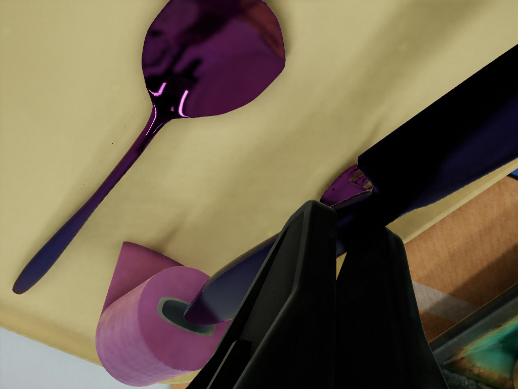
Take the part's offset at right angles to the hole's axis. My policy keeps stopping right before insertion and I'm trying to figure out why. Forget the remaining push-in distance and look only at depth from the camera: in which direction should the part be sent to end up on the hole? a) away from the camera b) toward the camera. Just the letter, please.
a

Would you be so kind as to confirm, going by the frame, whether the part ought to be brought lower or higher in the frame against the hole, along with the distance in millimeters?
Higher, 2 mm

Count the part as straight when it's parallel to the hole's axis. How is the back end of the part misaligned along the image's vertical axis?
Tilted up

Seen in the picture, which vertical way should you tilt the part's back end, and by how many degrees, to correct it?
Down, 3°

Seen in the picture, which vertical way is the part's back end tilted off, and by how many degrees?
Up, 3°

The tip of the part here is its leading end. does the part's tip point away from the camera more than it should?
yes
